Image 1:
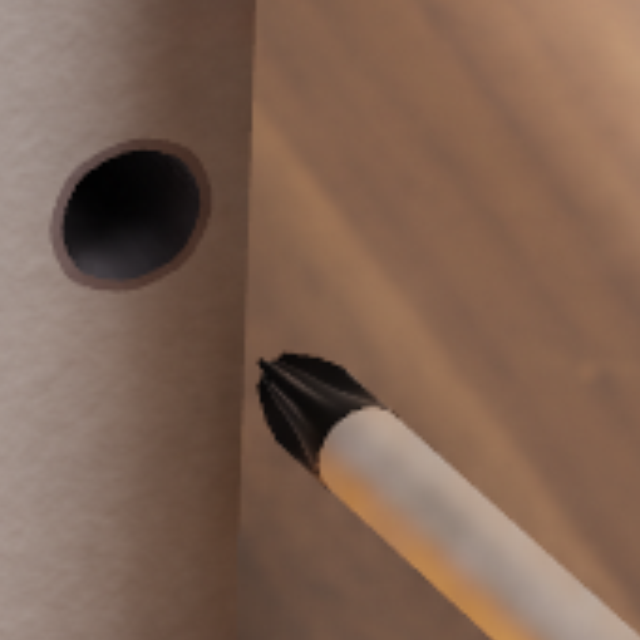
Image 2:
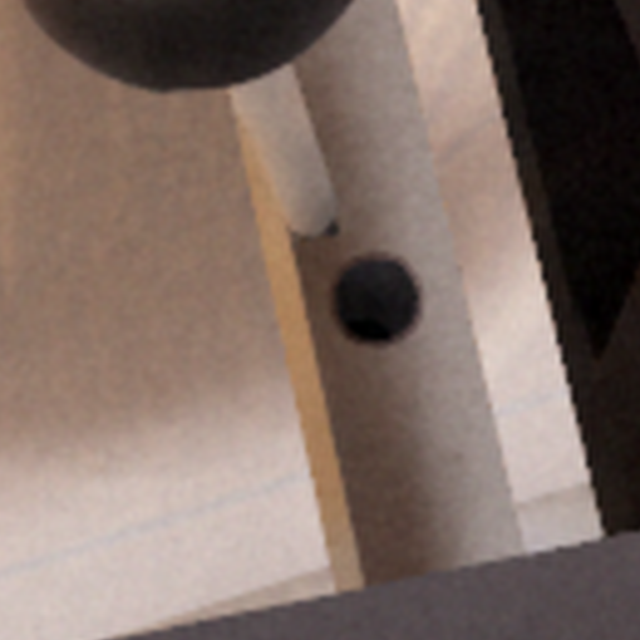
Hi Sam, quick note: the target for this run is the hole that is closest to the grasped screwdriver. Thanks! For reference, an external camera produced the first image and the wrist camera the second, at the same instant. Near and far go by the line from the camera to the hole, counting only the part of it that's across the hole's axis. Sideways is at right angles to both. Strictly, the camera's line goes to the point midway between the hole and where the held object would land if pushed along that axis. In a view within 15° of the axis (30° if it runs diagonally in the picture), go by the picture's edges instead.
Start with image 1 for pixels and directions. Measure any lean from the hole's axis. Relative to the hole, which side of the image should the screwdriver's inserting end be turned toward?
Right
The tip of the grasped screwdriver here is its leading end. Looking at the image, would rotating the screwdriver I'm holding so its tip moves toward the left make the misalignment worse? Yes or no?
Yes
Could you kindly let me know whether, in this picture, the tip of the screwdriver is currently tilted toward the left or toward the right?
The tip is tilted toward the left.
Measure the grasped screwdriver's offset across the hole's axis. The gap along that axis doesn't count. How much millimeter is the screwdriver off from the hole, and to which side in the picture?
1.0 mm to the right
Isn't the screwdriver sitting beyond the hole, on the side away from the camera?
Yes
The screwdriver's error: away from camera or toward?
Away from the camera.
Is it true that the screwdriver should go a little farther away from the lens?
No
